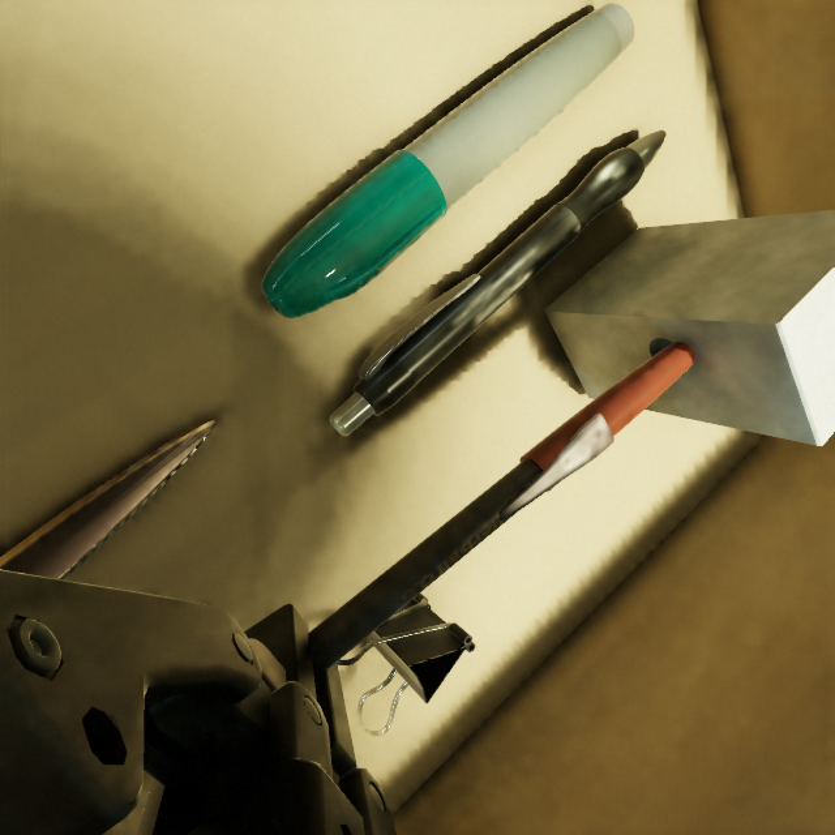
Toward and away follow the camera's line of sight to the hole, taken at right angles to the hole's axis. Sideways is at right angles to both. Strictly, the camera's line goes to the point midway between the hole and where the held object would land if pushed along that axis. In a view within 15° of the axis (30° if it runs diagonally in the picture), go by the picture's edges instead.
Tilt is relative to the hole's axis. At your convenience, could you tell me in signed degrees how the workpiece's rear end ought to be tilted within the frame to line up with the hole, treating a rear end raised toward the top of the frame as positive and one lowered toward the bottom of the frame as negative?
-4°
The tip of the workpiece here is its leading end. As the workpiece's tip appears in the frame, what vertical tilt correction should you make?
Tip tilted up
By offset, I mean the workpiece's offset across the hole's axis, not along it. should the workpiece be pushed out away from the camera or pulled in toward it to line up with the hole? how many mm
pushed out away from the camera, 7 mm
